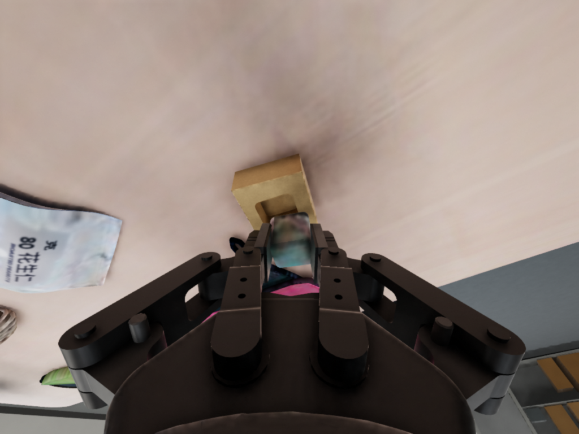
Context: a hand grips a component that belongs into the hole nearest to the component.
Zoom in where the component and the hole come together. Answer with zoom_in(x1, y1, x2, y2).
zoom_in(220, 160, 340, 280)
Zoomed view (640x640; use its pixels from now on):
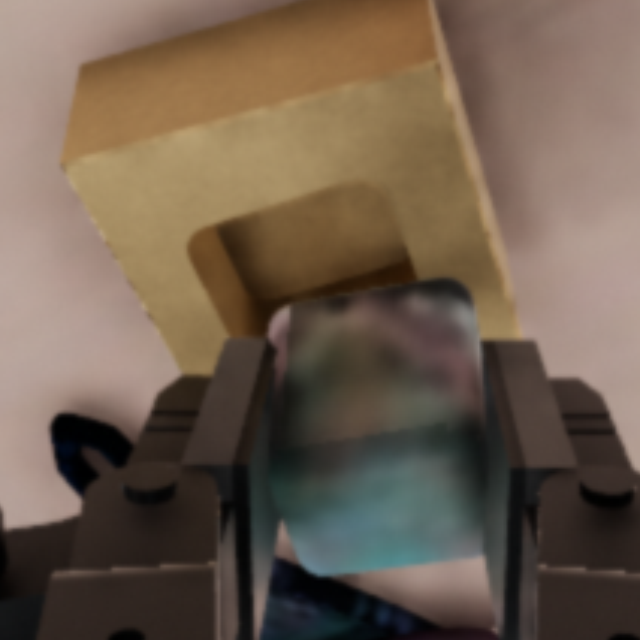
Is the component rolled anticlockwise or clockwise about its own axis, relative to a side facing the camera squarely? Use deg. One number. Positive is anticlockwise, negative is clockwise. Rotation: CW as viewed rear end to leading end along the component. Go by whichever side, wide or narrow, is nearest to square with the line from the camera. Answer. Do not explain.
11
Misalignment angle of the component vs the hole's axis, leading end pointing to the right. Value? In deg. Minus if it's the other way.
4
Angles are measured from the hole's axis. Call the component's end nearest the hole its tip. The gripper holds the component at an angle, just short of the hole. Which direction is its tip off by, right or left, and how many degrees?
Right, 4 degrees
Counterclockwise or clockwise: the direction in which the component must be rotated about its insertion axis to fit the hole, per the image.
counterclockwise
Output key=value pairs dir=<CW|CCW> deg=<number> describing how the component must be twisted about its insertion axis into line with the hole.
dir=CCW deg=5
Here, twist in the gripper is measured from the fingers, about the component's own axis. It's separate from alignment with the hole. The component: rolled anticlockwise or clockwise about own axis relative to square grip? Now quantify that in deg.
11° anticlockwise
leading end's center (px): [383, 351]
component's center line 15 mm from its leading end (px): [382, 442]
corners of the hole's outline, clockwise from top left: [171, 227], [379, 172], [436, 331], [250, 376]
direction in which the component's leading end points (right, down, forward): [0.01, -0.71, 0.71]
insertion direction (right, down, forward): [-0.05, -0.69, 0.72]
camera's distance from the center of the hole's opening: 17.1 cm
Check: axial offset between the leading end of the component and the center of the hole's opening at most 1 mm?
no
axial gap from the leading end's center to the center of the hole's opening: 13 mm
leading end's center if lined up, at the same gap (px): [312, 350]
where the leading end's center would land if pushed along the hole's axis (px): [378, 282]
